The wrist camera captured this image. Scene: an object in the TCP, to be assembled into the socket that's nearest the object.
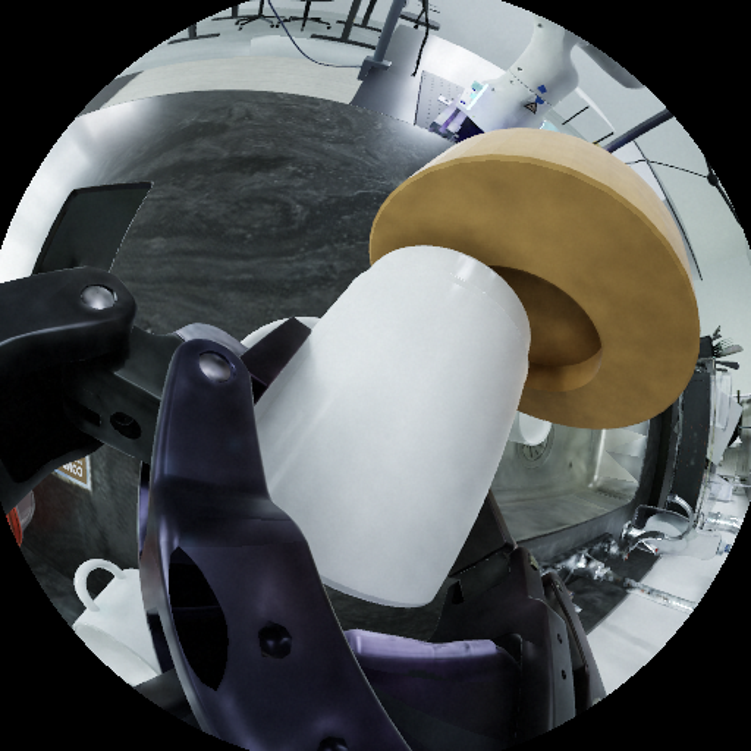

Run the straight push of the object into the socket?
No. Tilt the object's back end 5.6 deg left and 10.4 deg away from the camera, pivoting on its leading end. Move the object 28 mm right. Then guide it straight in.
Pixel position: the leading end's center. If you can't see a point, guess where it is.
[444, 320]
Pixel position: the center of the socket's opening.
[515, 339]
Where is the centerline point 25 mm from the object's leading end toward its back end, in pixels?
[417, 370]
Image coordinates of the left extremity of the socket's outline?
[439, 295]
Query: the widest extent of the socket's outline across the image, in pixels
176
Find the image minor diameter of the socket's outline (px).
106
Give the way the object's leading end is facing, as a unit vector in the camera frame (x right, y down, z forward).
[0.49, -0.77, 0.41]
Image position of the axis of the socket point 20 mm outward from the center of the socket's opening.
[495, 380]
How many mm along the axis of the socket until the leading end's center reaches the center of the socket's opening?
9 mm
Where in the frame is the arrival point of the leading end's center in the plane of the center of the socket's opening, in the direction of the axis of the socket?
[454, 304]
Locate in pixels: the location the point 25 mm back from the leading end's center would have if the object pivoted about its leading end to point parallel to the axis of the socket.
[410, 372]
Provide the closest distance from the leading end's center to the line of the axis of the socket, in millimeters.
28
